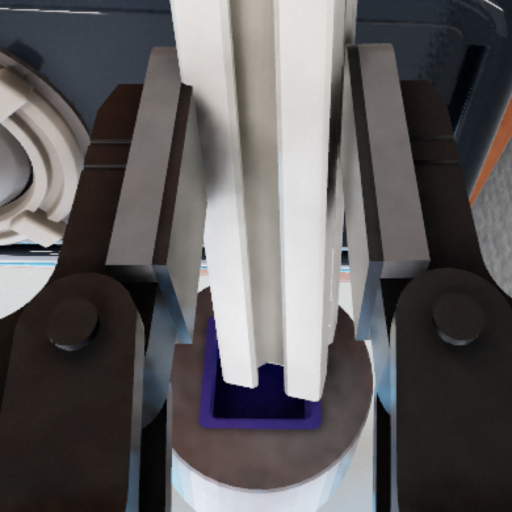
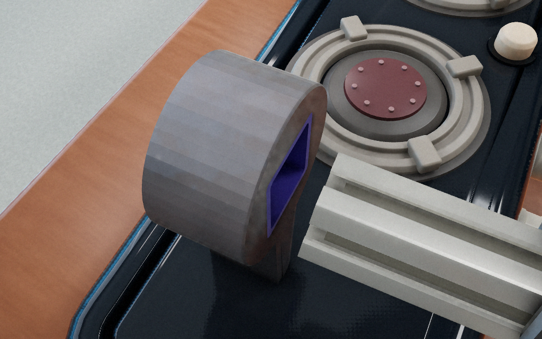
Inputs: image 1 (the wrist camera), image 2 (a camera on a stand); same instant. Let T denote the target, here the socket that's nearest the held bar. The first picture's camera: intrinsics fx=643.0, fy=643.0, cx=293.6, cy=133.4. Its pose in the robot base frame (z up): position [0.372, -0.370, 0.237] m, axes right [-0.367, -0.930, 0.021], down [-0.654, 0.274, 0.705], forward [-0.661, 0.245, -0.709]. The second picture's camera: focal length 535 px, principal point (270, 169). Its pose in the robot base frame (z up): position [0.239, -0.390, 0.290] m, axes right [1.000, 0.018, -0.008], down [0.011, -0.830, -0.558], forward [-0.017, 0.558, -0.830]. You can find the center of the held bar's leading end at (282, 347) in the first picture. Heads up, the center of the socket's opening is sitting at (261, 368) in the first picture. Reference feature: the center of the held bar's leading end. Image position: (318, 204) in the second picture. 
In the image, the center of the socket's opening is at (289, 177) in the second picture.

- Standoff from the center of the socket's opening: 10.2 mm
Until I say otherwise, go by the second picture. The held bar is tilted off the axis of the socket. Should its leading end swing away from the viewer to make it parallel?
Yes
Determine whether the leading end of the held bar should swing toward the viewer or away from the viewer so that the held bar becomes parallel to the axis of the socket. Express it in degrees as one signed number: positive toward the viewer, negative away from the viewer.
-7
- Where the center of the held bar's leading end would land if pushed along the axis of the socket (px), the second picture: (282, 189)
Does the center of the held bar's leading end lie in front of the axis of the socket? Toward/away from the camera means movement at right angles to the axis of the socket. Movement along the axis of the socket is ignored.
Yes
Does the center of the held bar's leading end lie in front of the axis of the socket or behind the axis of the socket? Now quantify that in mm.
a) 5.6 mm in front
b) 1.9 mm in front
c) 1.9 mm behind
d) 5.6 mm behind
b
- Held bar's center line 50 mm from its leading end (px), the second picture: (508, 280)
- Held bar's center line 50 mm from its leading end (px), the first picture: (277, 181)
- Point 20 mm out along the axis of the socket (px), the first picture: (264, 325)
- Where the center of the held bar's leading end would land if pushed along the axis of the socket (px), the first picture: (279, 368)
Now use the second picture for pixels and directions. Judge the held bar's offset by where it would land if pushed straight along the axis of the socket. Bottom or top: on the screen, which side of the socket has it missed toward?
bottom
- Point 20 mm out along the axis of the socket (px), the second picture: (359, 205)
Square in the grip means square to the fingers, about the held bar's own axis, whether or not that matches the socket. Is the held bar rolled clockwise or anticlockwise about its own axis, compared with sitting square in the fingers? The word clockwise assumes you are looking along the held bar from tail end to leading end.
Clockwise
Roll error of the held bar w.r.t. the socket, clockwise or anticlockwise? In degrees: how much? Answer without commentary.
Clockwise, 14°
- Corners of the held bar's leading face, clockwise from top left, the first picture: (248, 299), (338, 316), (320, 402), (221, 381)
